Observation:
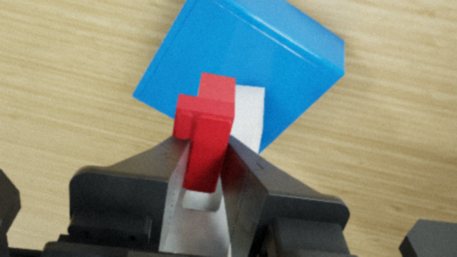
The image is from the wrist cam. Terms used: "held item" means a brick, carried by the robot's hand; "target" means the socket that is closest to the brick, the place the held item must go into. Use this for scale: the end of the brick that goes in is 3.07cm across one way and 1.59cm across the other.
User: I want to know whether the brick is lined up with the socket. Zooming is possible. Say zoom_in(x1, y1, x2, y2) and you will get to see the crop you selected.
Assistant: zoom_in(120, 60, 300, 240)
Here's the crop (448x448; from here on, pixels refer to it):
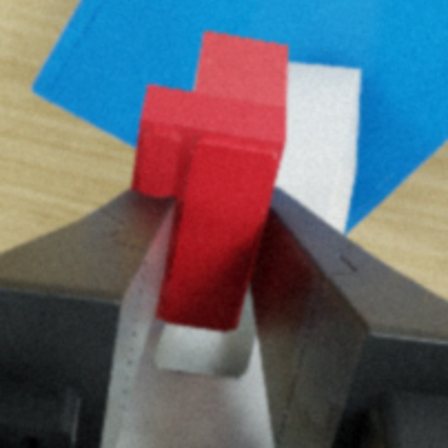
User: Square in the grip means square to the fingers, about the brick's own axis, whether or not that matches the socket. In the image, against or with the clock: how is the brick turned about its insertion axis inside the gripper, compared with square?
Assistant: with the clock
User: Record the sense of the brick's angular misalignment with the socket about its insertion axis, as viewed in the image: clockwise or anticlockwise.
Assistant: anticlockwise
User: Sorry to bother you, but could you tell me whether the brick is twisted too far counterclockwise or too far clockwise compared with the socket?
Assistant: Counterclockwise
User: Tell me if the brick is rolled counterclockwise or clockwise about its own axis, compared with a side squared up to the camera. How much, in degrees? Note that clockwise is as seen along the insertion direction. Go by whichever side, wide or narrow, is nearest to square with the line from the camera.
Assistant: Counterclockwise, 4°
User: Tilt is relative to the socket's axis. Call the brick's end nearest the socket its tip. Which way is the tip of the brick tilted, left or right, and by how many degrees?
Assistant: Left, 12 degrees
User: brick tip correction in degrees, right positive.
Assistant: 12
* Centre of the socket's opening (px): (217, 308)
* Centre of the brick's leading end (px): (201, 274)
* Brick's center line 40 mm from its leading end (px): (234, 121)
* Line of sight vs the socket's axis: 42°
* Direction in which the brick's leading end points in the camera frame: [-0.19, 0.74, 0.64]
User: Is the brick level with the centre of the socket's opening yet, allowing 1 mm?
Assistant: No
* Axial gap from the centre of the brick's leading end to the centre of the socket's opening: 10.5 mm
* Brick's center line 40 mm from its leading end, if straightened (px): (187, 117)
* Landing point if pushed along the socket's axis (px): (204, 308)
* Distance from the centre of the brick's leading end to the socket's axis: 2.6 mm
